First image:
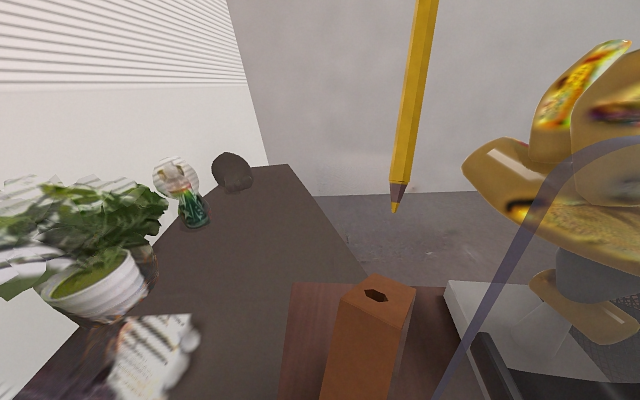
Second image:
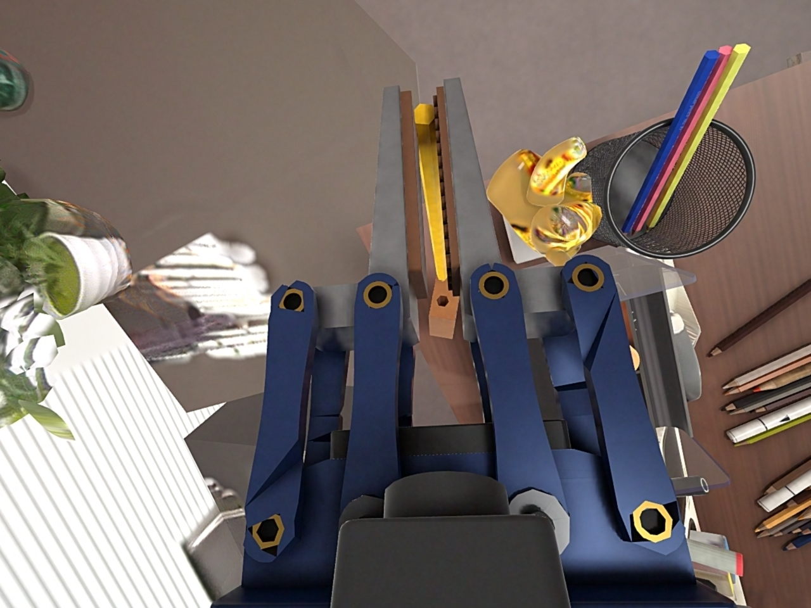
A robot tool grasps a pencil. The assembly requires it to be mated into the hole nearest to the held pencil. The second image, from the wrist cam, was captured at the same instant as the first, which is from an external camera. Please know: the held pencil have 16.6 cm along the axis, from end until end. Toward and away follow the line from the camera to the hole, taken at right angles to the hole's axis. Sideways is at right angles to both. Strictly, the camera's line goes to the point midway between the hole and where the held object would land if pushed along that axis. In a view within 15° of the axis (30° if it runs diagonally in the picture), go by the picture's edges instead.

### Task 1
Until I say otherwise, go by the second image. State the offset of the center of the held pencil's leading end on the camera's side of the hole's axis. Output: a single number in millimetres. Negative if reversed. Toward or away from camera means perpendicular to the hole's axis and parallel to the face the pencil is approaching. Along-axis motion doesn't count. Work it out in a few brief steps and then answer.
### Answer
The second image: leading end at (443, 280), hole at (442, 301)
The first image: leading end at (393, 212), hole at (375, 295)
Let g be the gap along the axis, d the offset away from the second image's camera, and s the offset to the right in the second image
s ≈ -0.3 mm
In the second image it looks 13.7 mm out along the axis: 0.34 g + 0.94 d = 13.7
In the first image it looks 30.0 mm out along the axis: 0.92 g + 0.39 d - 0.03 s = 30.0
Solving: g = 31.2 mm, d = 3.3 mm
Answer: -3.3

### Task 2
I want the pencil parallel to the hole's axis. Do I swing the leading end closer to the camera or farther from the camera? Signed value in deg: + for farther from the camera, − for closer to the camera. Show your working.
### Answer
Leading end at (443, 280)
50 mm back along its center line: (440, 254)
If it were straight, that would be at (444, 245)
The difference has a component of 8.9 px closer to the camera
At about 1.61 px/mm, that's 8.9 / 1.61 = 5.5 mm
Its rear end leans asin(5.5 / 50) = 6° that way, so its leading end points farther from the camera
Answer: -6
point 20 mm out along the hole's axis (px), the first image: (387, 242)
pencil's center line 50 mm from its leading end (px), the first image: (415, 74)
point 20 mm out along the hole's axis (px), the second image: (443, 291)
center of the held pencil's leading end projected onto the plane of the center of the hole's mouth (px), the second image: (442, 296)
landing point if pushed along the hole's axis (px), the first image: (376, 291)
